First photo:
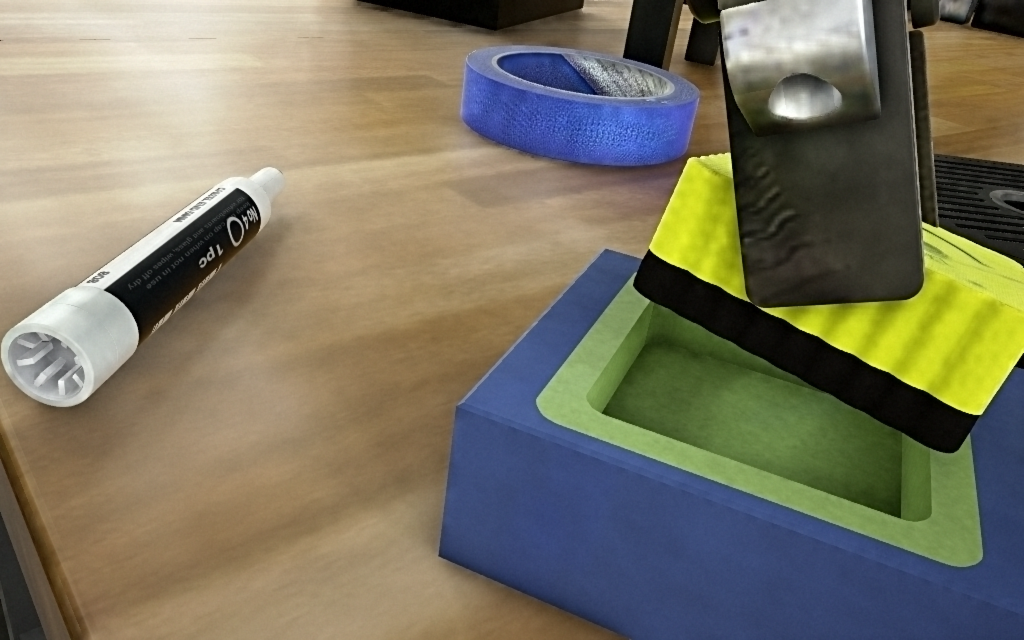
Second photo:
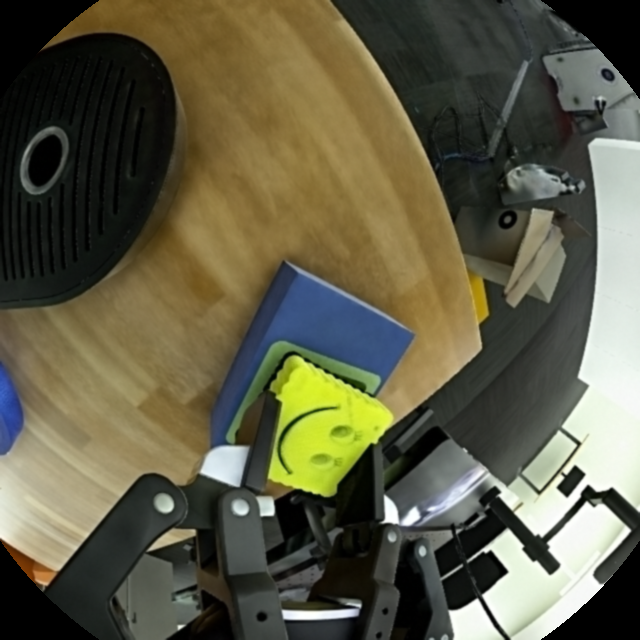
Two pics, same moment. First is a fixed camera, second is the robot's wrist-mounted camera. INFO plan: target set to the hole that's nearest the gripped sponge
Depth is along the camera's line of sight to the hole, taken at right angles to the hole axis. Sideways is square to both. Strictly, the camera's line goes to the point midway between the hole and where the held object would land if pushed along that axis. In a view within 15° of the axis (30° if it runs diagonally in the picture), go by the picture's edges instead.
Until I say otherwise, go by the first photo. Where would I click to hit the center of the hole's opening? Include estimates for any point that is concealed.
(769, 382)
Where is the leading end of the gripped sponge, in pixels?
(806, 331)
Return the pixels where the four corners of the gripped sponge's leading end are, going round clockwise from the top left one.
(623, 288), (710, 245), (957, 366), (955, 464)
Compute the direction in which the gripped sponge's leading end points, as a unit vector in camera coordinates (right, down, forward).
[-0.34, 0.86, 0.39]
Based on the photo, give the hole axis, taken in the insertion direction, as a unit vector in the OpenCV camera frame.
[-0.13, 0.87, 0.48]
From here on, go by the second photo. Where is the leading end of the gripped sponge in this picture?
(305, 418)
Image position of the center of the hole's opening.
(304, 412)
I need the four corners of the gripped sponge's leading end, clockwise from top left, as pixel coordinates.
(288, 346), (375, 395), (320, 471), (231, 437)
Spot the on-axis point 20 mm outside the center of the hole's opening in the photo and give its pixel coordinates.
(316, 440)
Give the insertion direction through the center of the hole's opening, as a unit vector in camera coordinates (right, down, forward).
[-0.31, -0.36, 0.88]
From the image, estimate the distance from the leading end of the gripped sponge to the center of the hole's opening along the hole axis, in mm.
9
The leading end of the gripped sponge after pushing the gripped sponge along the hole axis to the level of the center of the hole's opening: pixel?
(300, 406)
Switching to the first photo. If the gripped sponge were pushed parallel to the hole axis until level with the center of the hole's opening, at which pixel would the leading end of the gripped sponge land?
(790, 377)
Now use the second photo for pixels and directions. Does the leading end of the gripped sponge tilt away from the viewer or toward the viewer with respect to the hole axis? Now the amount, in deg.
13° away
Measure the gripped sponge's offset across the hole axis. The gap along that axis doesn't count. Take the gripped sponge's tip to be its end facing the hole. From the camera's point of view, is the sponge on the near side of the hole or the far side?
The near side.
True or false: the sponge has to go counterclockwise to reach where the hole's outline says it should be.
True.
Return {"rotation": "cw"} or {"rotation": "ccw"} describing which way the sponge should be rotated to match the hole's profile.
{"rotation": "ccw"}
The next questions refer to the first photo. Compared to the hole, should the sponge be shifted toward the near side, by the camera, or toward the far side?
Toward the near side, 4 mm.
